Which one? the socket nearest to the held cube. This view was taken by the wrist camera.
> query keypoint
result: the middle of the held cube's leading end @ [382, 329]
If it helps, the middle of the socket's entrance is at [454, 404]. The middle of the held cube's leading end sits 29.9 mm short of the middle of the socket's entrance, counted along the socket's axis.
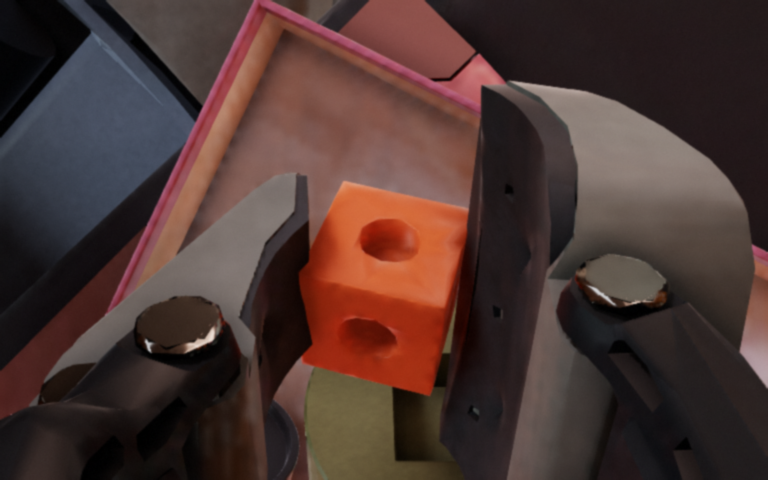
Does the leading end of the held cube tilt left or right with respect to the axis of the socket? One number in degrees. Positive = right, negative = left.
-1.3
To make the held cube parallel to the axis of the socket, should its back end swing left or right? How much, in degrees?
1.3° left
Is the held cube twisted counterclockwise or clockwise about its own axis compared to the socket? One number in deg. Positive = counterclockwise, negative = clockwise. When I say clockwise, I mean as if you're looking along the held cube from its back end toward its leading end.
-16.4
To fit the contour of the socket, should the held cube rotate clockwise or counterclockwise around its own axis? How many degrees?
16.4° counterclockwise
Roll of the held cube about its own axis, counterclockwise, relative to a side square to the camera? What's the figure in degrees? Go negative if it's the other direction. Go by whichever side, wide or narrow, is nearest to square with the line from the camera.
-11.3
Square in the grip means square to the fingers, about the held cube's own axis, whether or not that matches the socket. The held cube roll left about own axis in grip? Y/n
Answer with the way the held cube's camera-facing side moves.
Yes
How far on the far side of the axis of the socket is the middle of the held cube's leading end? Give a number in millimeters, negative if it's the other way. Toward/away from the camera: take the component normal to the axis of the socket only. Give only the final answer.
-7.8
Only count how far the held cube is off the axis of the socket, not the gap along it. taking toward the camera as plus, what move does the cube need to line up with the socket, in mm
-7.8 mm
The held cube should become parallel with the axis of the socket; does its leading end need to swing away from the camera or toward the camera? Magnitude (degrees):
0.6° away
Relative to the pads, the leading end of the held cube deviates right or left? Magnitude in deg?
1.9° left
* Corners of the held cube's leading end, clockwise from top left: [340, 270], [457, 298], [430, 397], [300, 364]
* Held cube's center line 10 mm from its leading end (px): [386, 287]
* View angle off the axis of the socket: 33.2°
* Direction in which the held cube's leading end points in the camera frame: [-0.06, 0.71, 0.70]
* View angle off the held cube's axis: 38.5°
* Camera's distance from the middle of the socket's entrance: 14.7 cm
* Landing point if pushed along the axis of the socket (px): [377, 431]
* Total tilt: 1.4°
